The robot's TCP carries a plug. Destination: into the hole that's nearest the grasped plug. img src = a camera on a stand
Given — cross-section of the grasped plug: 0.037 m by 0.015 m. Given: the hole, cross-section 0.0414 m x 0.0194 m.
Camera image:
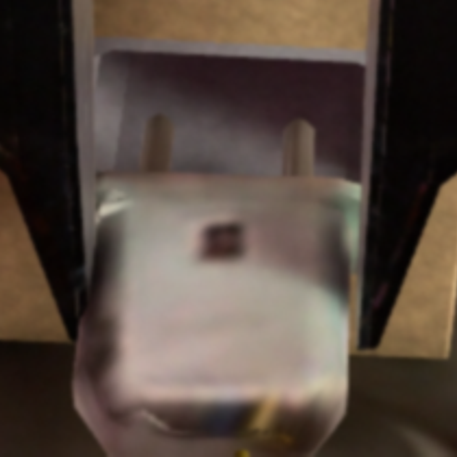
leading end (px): (229, 122)
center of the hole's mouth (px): (232, 120)
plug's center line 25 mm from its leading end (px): (219, 267)
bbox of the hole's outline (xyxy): [68, 51, 396, 186]
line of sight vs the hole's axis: 35 deg
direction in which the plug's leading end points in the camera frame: [-0.01, -0.66, 0.75]
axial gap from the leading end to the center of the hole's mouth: 1.2 mm
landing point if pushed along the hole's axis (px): (230, 116)
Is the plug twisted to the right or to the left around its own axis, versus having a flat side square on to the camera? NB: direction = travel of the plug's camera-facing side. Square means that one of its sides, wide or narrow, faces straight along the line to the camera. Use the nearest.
left
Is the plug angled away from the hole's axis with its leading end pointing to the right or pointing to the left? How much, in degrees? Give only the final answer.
0 deg
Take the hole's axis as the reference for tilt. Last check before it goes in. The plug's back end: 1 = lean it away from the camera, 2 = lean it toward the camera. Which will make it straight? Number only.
2
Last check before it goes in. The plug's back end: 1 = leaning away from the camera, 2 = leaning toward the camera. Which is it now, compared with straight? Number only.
1
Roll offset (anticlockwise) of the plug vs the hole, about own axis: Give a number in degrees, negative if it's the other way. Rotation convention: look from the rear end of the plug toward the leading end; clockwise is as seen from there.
1
